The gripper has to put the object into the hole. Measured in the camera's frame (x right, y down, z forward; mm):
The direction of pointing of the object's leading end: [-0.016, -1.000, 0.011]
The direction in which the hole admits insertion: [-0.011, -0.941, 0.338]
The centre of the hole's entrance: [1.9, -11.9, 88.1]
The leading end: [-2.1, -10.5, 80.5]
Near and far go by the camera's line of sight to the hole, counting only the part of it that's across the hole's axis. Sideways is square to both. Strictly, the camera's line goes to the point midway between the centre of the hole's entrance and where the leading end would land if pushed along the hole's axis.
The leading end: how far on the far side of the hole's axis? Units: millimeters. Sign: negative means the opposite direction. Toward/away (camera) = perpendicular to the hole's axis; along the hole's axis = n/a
-6.7
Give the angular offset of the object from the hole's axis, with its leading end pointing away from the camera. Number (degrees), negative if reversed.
-19.1
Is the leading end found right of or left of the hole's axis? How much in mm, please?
Left, 4.0 mm
